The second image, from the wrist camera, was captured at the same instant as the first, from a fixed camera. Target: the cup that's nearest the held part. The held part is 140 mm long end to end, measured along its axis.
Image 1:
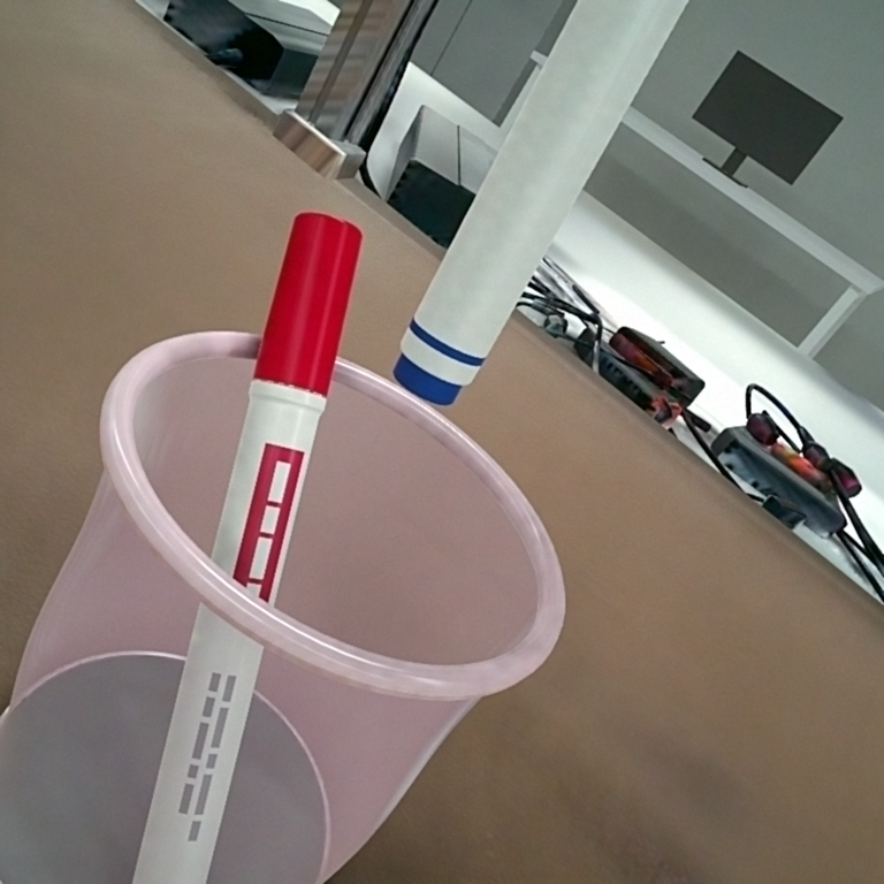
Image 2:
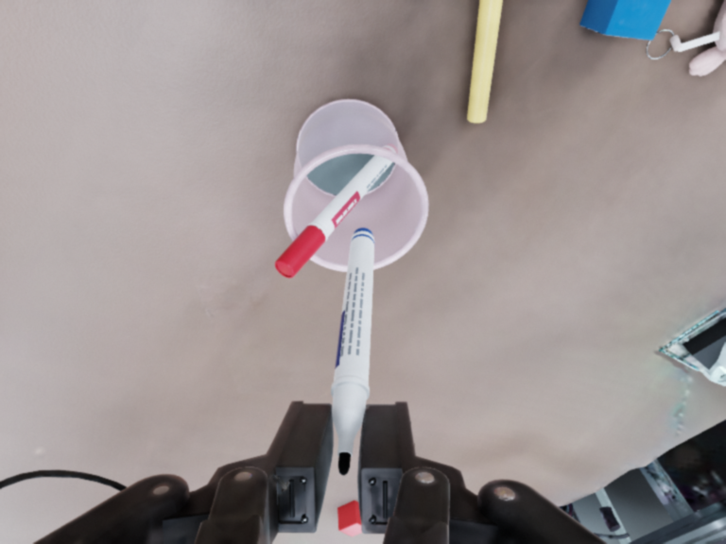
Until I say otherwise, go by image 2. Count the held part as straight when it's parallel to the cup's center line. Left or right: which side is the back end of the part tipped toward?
Left
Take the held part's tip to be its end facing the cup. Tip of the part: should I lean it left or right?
Left.
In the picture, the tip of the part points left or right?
right
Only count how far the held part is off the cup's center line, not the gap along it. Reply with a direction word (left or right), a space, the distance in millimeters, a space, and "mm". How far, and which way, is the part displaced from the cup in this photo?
right 1.4 mm
